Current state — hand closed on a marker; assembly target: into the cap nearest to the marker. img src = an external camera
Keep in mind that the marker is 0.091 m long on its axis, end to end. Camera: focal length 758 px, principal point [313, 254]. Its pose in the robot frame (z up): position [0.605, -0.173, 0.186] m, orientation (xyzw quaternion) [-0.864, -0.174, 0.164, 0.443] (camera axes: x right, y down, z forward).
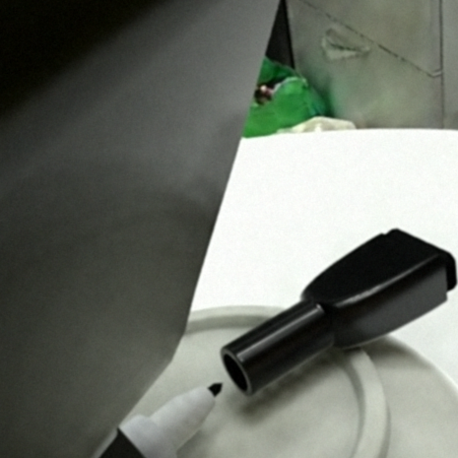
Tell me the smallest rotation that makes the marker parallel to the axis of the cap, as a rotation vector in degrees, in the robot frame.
[2, -1, -14]

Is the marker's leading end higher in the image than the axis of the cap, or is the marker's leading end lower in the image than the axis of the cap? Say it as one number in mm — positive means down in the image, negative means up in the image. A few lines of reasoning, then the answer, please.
Leading end at [223, 382], cap at [235, 372]
Gap along the axis ≈ 2.8 mm
Pushed straight in, it lands at [236, 374]
Its miss has a component of 2.1 px down in the image
Scale that way ≈ 5.74 px/mm
Offset = 2.1 / 5.74 = 0.4 mm
Answer: +0.4

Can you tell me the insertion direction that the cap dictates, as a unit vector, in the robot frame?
[0.43, 0.90, 0.01]

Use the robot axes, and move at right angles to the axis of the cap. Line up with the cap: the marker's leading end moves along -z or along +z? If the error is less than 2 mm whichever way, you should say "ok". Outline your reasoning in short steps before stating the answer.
Move down in the image ≈ -0.4 mm, along [0.63, -0.29, -0.72]
Move farther from the camera ≈ -0.2 mm, along [-0.65, 0.31, -0.69]
z: -0.4 × -0.72 + -0.2 × -0.69 = 0.4 mm
Answer: ok

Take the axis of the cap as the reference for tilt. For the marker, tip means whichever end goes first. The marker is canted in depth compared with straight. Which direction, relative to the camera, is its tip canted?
Away from the camera

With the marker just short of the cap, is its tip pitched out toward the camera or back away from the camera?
Back away from the camera

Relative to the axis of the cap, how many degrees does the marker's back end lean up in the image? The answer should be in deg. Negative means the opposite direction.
-8

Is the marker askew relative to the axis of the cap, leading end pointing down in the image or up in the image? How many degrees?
8° up

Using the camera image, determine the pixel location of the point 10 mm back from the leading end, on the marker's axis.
[181, 417]

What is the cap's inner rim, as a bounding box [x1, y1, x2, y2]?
[223, 353, 247, 390]

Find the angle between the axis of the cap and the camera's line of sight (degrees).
73

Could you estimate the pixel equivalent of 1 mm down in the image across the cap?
5.7

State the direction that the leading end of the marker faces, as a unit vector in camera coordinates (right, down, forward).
[0.61, -0.47, 0.64]

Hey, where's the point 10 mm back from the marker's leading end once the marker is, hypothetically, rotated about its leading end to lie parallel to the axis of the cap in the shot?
[173, 412]

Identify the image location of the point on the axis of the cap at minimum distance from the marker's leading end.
[222, 380]

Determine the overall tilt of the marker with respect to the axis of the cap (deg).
15
